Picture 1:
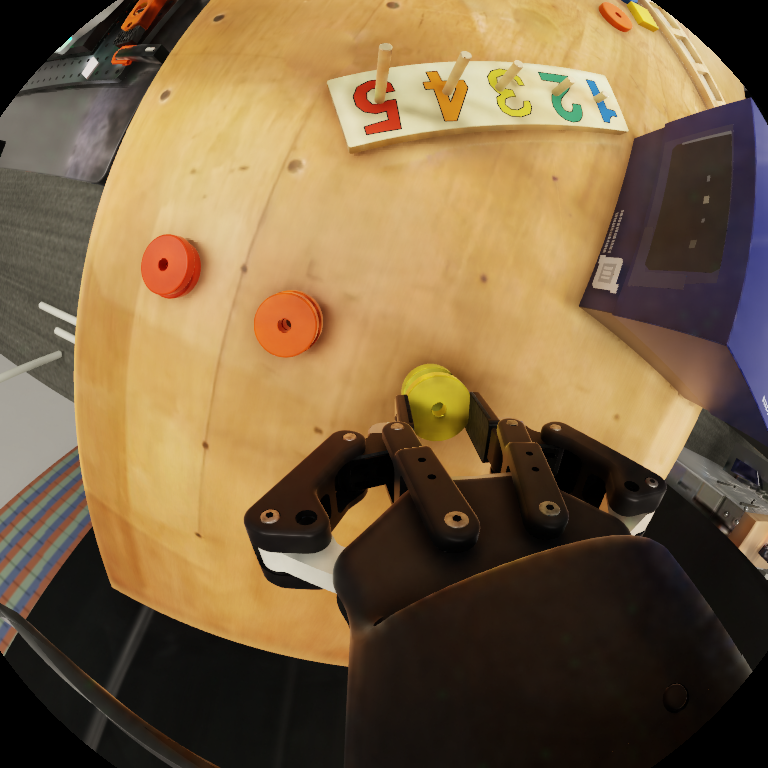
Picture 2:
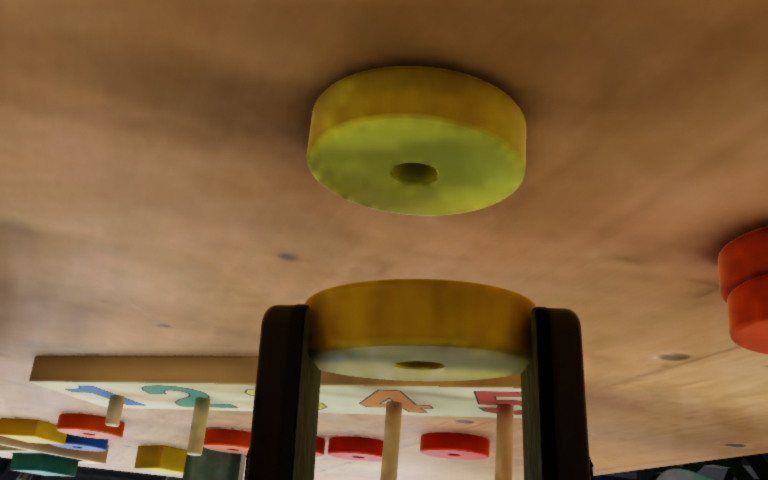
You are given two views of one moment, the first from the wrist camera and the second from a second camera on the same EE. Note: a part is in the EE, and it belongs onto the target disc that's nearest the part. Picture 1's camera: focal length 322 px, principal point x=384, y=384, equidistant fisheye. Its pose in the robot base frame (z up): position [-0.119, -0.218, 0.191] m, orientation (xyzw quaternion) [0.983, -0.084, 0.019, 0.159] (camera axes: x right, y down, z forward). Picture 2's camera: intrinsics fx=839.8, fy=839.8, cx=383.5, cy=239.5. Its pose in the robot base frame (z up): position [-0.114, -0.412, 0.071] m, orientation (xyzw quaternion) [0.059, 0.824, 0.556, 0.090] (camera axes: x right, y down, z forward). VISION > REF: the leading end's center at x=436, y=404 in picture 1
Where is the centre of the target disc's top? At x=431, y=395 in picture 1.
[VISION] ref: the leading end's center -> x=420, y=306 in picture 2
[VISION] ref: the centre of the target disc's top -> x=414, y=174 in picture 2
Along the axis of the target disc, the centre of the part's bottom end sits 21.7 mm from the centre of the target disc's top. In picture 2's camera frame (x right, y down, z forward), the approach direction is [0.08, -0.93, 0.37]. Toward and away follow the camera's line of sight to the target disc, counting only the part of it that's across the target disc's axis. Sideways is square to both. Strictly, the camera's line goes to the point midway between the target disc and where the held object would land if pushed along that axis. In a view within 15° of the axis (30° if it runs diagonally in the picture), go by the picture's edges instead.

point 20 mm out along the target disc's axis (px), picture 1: x=439, y=407
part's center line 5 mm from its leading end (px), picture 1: x=437, y=407
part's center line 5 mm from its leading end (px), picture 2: x=419, y=338
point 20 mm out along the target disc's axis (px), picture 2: x=405, y=290
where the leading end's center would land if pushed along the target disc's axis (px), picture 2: x=428, y=182
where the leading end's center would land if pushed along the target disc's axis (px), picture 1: x=428, y=391
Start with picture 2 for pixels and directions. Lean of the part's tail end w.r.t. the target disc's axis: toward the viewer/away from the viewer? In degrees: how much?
away, 4 degrees
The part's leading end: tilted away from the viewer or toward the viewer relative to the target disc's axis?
toward
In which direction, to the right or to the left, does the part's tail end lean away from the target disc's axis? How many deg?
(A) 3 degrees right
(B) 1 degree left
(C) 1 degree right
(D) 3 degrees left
A
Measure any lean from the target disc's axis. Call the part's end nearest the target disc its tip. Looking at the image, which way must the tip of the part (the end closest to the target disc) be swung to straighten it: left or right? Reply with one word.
right
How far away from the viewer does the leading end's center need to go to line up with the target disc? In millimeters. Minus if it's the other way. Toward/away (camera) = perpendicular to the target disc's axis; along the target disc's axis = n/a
-2.8
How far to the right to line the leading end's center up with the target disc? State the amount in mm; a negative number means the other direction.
-2.4
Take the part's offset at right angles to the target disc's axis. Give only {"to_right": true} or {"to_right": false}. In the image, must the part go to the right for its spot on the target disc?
{"to_right": false}
